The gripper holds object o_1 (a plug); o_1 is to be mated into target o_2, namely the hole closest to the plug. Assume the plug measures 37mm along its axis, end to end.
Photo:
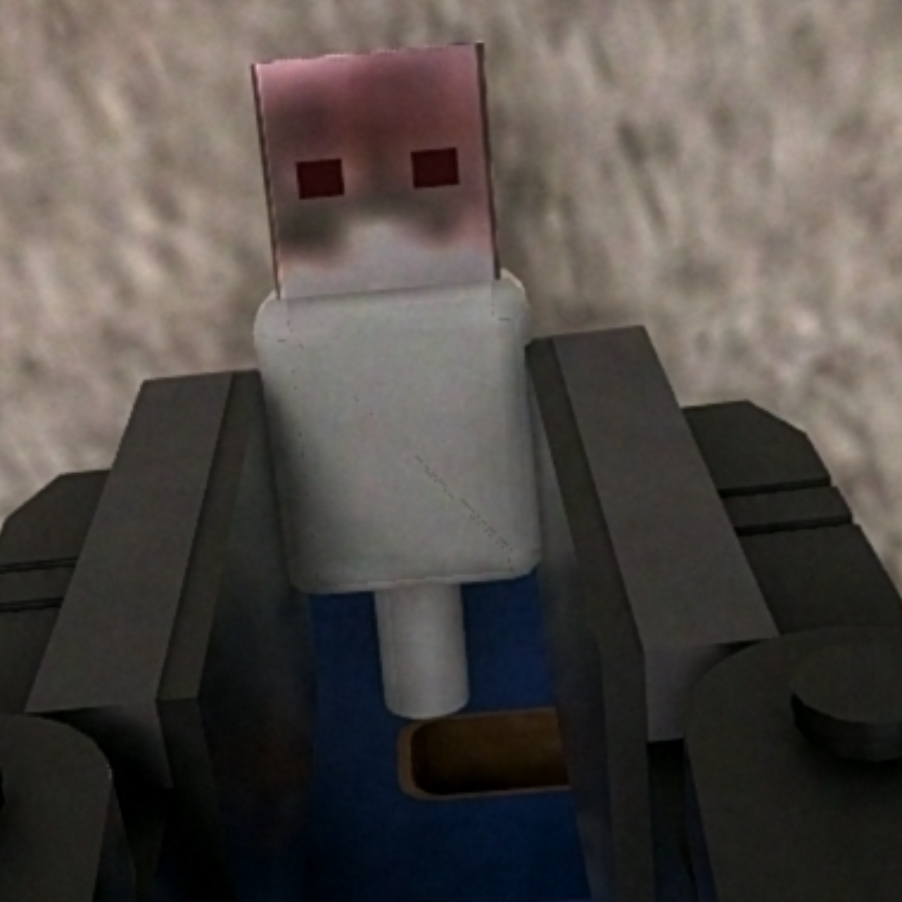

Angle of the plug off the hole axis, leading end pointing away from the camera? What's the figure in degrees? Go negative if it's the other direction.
-13

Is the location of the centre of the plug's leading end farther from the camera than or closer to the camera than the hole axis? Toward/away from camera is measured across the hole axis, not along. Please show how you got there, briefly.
Leading end at (427, 704), hole at (538, 748)
Gap along the axis ≈ 5.4 mm
Pushed straight in, it lands at (435, 777)
Its miss has a component of 20.8 px closer to the camera
Scale that way ≈ 9.92 px/mm
Offset = 20.8 / 9.92 = 2.1 mm
=> closer
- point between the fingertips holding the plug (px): (414, 563)
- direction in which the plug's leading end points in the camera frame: [0.09, 0.94, 0.33]
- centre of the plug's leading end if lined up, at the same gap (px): (533, 675)
